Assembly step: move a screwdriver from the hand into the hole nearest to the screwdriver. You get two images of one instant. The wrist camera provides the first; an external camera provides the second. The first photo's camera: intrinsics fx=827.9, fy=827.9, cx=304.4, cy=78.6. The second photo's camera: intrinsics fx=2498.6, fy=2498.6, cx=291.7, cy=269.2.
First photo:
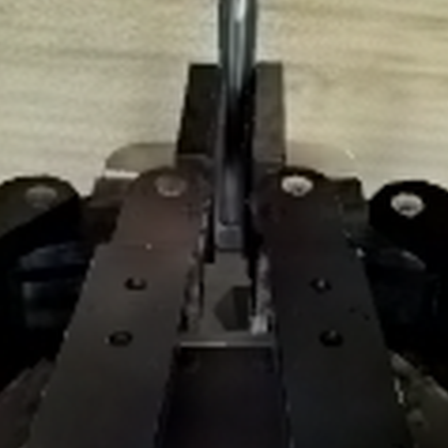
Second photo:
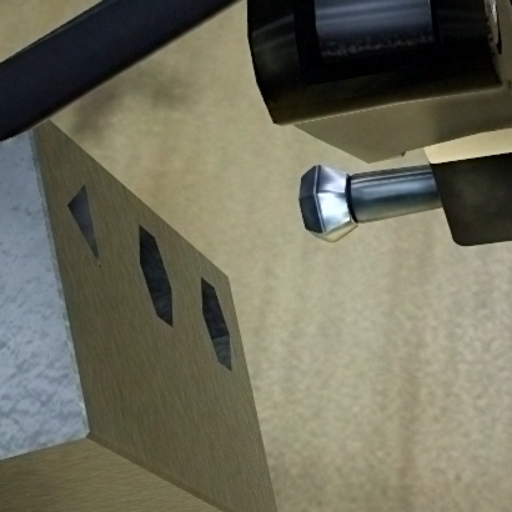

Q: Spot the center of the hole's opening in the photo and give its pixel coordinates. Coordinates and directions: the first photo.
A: (246, 307)

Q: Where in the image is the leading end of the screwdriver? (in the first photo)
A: (231, 242)

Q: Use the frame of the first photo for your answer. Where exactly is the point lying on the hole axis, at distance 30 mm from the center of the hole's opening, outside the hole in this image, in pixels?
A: (231, 213)

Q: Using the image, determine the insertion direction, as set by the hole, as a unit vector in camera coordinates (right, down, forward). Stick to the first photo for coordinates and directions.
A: [0.08, 0.85, 0.51]

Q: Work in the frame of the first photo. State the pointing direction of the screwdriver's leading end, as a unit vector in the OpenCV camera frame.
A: [-0.07, 0.86, 0.50]

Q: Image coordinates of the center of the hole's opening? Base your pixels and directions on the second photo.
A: (156, 276)

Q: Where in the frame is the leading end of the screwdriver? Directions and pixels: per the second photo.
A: (306, 207)

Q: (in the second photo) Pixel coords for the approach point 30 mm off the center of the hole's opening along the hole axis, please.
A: (341, 224)

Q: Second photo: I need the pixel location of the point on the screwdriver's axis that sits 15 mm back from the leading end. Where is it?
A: (401, 191)

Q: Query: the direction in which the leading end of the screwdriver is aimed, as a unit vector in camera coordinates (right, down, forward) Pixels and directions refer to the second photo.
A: [-0.95, 0.15, 0.27]

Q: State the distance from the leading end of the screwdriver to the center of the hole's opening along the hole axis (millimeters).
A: 26.1 mm

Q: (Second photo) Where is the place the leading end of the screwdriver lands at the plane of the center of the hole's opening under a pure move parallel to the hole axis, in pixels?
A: (143, 252)

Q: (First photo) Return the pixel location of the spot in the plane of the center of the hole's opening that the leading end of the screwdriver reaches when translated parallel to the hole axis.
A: (244, 324)

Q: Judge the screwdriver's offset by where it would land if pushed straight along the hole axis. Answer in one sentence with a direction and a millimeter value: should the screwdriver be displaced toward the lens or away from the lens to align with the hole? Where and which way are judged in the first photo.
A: It should be displaced 5.3 mm away from the lens.

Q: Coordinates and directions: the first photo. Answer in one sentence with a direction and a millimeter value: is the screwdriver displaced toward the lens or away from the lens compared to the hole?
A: It is displaced 5.3 mm toward the lens.

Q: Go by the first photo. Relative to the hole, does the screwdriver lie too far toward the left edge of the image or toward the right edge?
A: It lies too far toward the left edge.

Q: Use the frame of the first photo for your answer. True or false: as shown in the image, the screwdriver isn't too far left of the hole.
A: False
